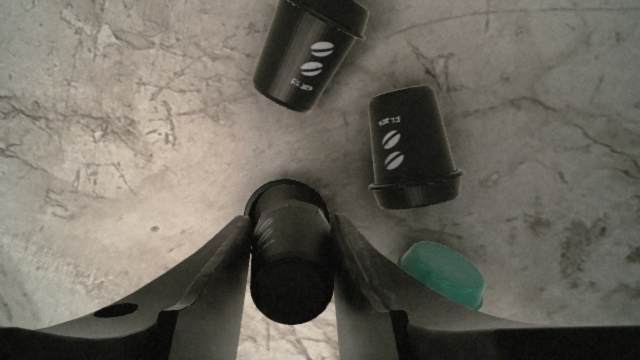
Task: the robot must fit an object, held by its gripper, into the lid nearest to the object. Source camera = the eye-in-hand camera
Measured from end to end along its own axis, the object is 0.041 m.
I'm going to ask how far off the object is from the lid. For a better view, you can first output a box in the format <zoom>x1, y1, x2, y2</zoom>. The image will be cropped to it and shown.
<zoom>170, 160, 350, 340</zoom>
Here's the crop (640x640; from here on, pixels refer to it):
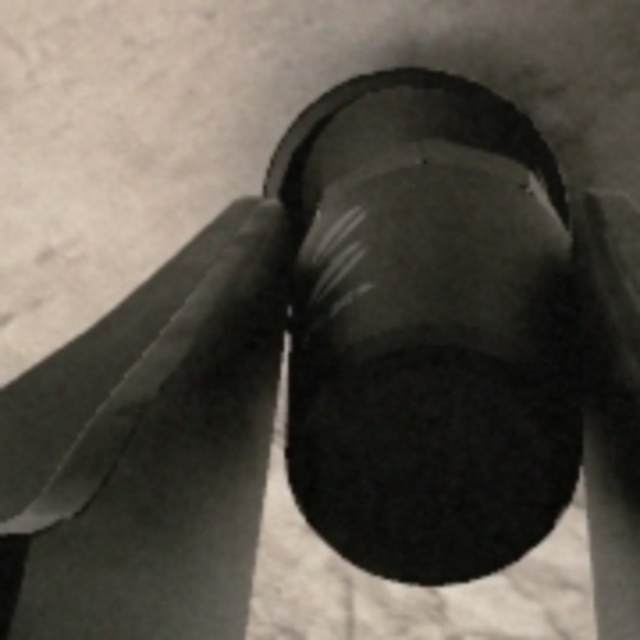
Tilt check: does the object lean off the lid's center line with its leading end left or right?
left
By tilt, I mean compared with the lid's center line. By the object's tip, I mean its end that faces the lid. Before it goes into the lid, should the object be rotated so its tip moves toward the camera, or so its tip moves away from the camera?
It should be rotated so its tip moves away from the camera.
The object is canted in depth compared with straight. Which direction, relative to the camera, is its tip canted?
Toward the camera
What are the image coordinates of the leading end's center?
x=437, y=265
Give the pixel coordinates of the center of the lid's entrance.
x=414, y=220
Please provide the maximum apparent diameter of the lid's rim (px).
274 px
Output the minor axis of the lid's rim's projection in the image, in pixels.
258 px
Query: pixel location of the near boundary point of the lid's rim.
x=455, y=92
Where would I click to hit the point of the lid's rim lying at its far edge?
x=375, y=342
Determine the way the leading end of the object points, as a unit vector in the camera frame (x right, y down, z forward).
[-0.05, -0.30, 0.95]
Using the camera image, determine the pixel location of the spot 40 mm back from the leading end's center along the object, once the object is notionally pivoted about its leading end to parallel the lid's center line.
x=391, y=428
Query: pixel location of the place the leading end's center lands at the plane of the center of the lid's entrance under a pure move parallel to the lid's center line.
x=446, y=235
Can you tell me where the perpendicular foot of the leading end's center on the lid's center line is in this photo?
x=403, y=249
